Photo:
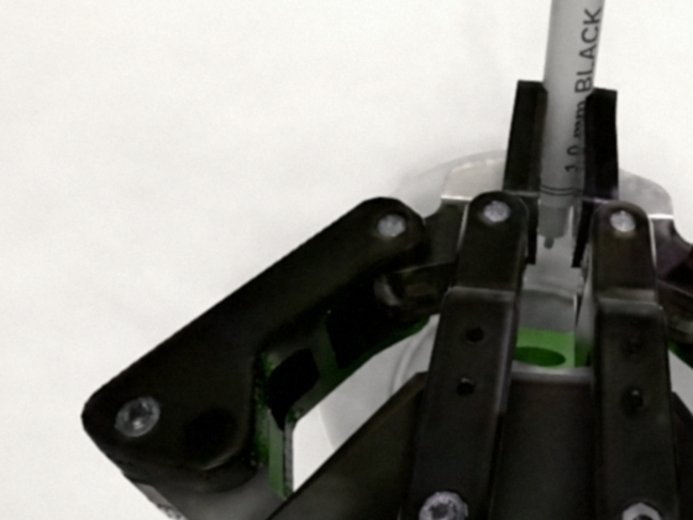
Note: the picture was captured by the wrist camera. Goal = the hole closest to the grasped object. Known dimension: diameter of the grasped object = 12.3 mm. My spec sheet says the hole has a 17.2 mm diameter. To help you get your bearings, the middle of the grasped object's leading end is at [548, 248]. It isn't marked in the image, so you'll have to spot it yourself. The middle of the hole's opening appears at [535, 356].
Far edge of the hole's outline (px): [536, 347]
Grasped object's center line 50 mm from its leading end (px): [570, 65]
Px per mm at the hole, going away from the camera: 1.1
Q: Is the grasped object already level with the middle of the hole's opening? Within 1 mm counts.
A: No
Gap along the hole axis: 30 mm
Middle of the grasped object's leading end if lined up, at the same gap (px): [548, 248]
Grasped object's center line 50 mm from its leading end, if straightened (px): [572, 52]
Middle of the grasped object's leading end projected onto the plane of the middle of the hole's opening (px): [535, 356]
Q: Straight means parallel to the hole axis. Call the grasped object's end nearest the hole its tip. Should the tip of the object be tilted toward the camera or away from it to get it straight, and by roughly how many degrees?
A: Toward the camera, 27°
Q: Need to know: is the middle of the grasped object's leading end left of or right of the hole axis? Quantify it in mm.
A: 0 mm
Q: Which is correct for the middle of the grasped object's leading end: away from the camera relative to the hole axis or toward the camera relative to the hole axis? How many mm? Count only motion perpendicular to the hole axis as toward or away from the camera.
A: 0 mm
